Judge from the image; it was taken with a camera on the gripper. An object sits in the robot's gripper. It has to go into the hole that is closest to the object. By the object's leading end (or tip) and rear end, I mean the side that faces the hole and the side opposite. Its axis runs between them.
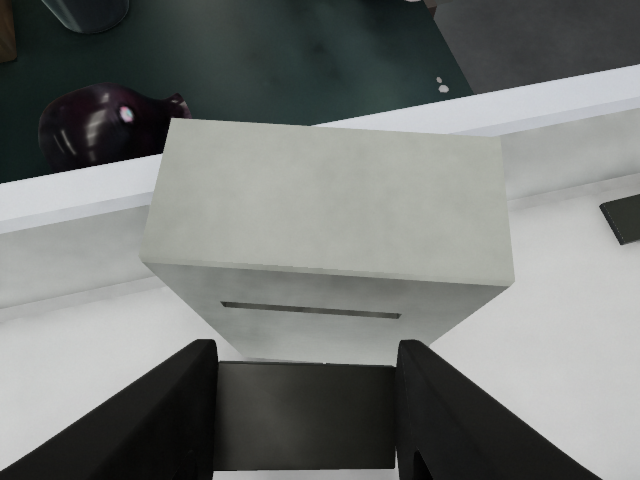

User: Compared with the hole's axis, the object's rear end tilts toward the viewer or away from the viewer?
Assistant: away
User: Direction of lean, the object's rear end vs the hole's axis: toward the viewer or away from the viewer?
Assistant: away
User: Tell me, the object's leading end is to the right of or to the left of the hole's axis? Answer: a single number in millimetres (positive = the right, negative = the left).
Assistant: 0.5
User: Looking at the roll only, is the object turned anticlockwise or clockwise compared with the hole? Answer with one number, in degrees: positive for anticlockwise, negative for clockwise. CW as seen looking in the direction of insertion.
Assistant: -11
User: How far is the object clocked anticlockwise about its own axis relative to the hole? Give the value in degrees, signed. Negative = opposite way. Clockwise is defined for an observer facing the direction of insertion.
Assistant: -11
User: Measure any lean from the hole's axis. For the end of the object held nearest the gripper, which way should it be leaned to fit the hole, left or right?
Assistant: left
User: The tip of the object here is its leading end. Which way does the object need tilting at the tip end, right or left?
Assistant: Right
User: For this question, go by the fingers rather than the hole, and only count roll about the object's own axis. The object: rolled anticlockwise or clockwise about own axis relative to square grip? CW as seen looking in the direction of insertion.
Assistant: clockwise
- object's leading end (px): (309, 363)
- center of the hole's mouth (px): (310, 310)
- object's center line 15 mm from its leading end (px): (304, 466)
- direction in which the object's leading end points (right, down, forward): [0.05, -0.99, 0.16]
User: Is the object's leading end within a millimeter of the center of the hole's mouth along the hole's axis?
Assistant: no
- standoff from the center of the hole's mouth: 8.5 mm
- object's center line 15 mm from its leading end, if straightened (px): (301, 471)
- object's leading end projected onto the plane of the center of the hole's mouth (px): (313, 310)
